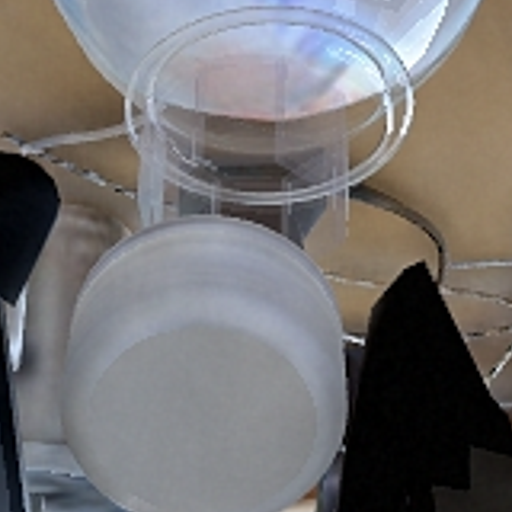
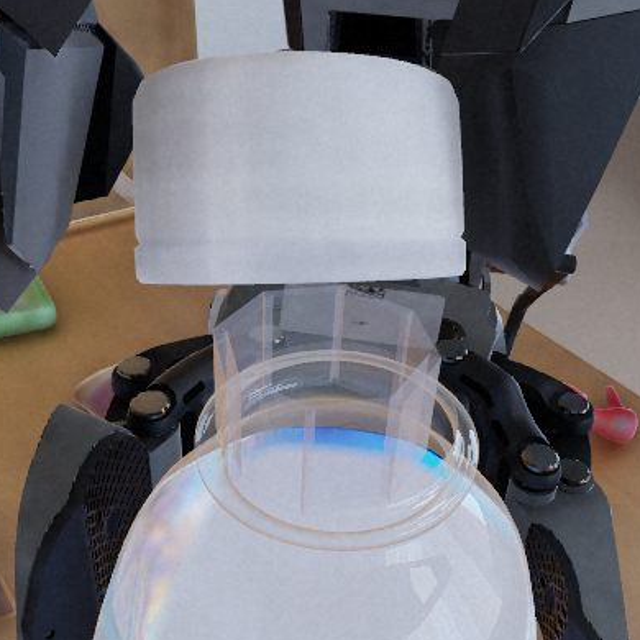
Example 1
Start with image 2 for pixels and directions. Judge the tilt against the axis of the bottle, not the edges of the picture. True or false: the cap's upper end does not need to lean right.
false
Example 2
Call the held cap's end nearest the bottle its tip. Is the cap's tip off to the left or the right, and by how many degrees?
The right, 5°
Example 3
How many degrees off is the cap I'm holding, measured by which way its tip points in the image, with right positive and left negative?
5°
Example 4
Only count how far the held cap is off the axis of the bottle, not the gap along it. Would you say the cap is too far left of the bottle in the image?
Yes
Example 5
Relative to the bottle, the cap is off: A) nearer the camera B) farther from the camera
A
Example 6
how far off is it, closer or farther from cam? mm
closer, 6.2 mm
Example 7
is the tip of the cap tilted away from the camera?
no
